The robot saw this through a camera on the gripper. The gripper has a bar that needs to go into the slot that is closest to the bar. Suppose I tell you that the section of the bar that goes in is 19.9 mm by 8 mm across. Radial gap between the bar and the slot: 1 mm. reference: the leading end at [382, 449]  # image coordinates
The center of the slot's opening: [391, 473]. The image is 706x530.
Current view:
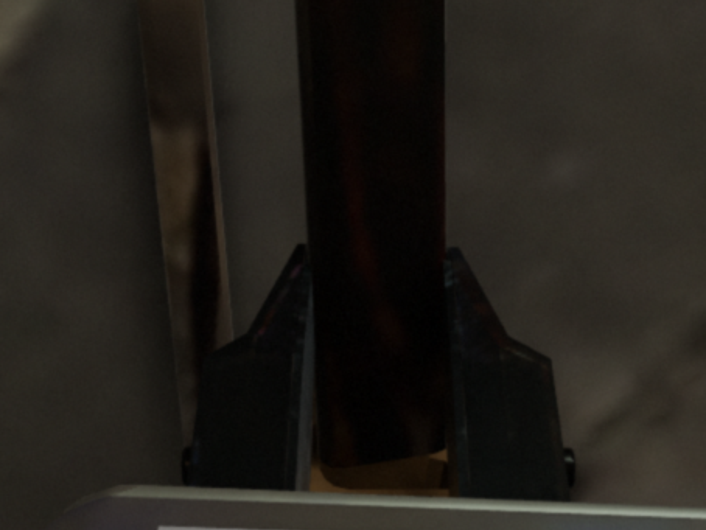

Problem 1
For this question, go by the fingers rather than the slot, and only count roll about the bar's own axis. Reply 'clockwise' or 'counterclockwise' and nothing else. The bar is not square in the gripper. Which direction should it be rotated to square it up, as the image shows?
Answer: clockwise
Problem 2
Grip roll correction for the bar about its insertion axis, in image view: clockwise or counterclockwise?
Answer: clockwise
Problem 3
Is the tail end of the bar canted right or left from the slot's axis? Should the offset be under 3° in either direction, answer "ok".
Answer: left
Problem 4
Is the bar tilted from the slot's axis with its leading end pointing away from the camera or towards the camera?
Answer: away
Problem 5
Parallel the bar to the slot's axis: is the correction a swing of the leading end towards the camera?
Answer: yes
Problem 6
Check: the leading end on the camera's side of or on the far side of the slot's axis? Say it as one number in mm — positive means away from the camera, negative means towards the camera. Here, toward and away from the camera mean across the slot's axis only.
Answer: 2
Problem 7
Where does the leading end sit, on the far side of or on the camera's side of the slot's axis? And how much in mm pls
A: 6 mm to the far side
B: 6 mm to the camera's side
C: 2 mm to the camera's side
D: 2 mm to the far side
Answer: D
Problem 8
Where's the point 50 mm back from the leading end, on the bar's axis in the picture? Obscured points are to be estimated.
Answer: [374, 126]
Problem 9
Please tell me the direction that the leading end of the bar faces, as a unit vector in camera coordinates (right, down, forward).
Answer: [0.02, 0.88, 0.47]
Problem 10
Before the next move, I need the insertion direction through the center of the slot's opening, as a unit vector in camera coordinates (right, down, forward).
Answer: [-0.15, 0.89, 0.43]
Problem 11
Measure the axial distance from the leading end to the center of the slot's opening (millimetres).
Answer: 3 mm
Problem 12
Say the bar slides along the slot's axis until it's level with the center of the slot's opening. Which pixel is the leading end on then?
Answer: [380, 464]
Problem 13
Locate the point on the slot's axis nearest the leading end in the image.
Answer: [393, 457]
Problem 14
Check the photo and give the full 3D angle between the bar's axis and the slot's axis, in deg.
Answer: 10°
